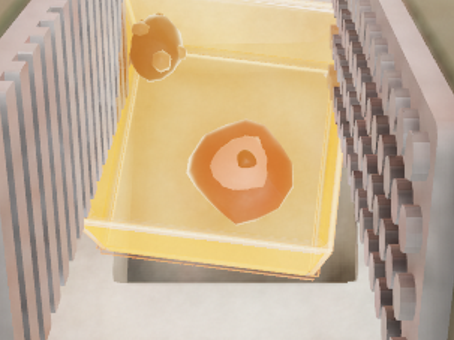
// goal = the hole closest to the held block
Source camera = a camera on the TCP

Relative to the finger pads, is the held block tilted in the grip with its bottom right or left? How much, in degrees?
0 degrees
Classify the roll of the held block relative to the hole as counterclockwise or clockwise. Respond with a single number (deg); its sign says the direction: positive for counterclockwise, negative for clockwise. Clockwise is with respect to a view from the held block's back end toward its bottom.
-7
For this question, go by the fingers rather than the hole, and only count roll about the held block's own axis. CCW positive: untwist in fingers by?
+7°
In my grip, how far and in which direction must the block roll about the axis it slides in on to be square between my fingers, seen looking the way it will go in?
7° counterclockwise
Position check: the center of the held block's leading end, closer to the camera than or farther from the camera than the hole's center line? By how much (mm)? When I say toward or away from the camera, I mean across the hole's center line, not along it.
0.4 mm closer
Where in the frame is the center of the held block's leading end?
(223, 157)
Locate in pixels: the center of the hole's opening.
(236, 158)
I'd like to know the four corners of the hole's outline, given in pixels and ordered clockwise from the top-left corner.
(125, 45), (353, 41), (358, 282), (111, 283)
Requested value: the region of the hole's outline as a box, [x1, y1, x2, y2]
[111, 41, 358, 283]
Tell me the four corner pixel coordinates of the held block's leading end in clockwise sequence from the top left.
(136, 42), (341, 67), (318, 283), (96, 255)
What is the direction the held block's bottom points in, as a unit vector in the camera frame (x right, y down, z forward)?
[-0.02, 0.33, 0.94]
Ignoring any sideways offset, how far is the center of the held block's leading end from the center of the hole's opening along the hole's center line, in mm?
2.6 mm
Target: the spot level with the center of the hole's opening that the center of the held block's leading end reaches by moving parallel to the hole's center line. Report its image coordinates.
(225, 164)
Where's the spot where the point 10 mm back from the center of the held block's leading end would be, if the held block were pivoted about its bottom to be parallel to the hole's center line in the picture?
(215, 129)
